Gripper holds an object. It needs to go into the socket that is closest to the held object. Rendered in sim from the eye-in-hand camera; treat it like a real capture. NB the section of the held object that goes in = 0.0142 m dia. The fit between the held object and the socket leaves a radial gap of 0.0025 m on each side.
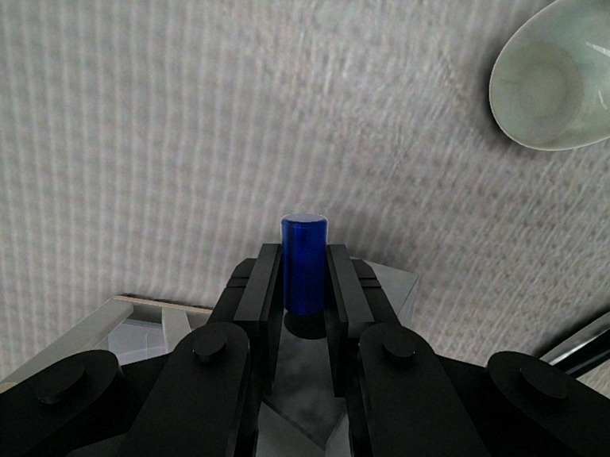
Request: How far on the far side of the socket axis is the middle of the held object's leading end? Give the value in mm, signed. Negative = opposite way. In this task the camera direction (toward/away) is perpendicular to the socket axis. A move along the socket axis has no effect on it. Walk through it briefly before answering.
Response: Leading end at (303, 302), socket at (310, 319)
Gap along the axis ≈ 7.1 mm
Pushed straight in, it lands at (302, 320)
Its miss has a component of 0.7 px towards the camera
Scale that way ≈ 1.84 px/mm
Offset = 0.7 / 1.84 = 0.4 mm
Answer: -0.4
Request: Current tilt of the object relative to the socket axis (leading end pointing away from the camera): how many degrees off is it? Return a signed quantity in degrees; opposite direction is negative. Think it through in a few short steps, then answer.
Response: If it were straight, the object would be seen about 56° from end-on
It's seen about 57° from end-on
Its rear end leans 57 - 56 = 1° away from the camera, so its leading end points towards the camera
Answer: -1
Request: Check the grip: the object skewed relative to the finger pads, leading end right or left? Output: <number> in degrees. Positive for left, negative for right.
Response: 0
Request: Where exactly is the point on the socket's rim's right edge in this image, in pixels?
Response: (338, 321)
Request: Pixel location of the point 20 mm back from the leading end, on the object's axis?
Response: (303, 248)
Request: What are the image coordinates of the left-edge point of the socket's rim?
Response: (283, 318)
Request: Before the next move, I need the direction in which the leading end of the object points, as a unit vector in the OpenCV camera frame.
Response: [-0.01, 0.96, 0.27]
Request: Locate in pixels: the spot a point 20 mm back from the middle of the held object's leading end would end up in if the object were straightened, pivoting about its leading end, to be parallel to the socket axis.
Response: (304, 248)
